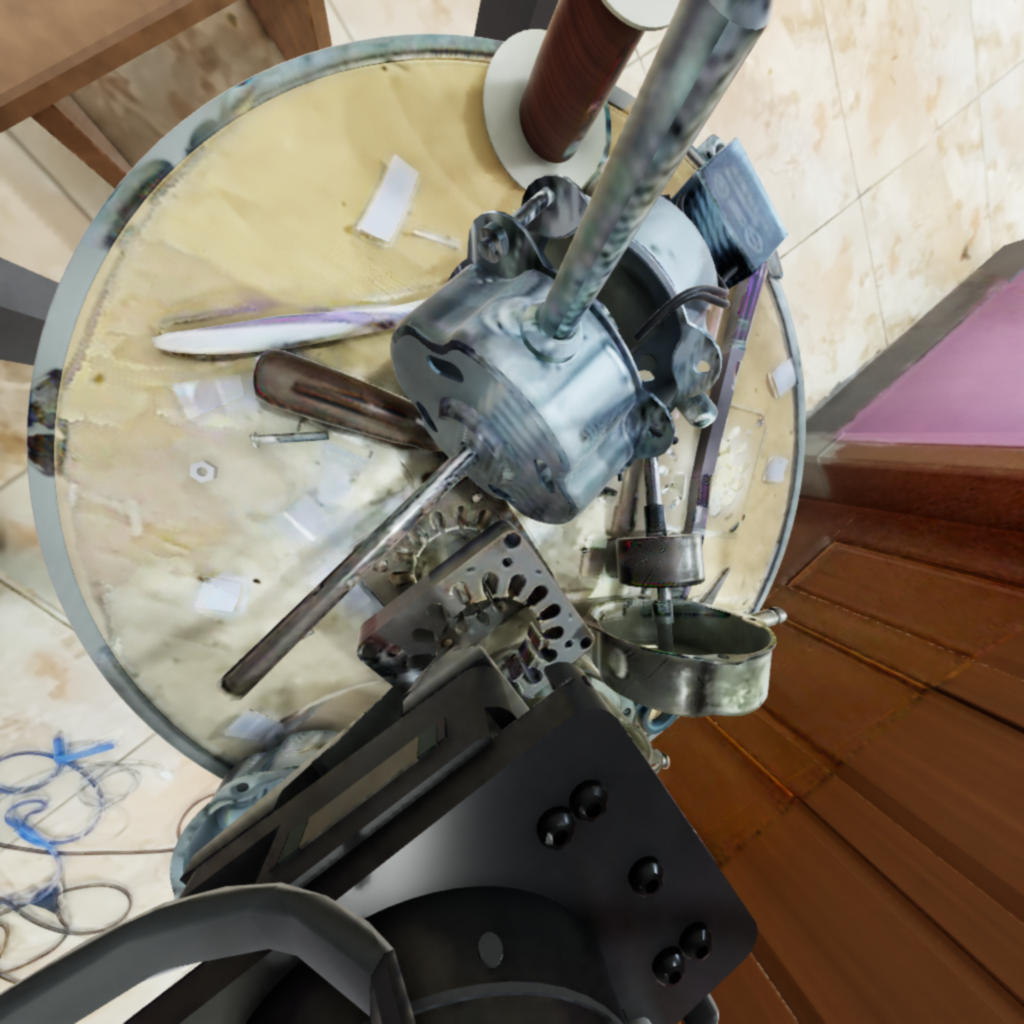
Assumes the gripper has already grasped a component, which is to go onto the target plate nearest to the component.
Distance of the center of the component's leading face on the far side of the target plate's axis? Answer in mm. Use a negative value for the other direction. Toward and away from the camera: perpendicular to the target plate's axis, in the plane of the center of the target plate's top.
19
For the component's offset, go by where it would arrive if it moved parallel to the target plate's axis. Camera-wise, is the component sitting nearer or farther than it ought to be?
farther
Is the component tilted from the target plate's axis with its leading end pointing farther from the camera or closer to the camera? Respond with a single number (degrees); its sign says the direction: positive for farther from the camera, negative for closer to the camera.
-5
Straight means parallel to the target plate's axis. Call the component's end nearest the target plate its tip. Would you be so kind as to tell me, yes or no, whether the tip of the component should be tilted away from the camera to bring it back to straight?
Yes
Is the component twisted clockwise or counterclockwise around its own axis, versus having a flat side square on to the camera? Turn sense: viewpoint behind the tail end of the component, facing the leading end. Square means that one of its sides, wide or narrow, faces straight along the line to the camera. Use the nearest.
Counterclockwise
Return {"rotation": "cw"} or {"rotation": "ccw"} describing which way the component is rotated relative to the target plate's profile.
{"rotation": "ccw"}
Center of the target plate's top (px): [461, 572]
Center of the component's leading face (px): [483, 628]
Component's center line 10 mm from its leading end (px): [489, 642]
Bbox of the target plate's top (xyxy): [340, 463, 559, 672]
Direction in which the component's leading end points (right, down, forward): [-0.32, -0.29, 0.90]
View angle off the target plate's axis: 24 degrees
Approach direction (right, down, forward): [-0.30, -0.21, 0.93]
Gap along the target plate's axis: 21 mm
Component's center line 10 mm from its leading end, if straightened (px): [488, 641]
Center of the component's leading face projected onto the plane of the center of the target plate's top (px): [473, 606]
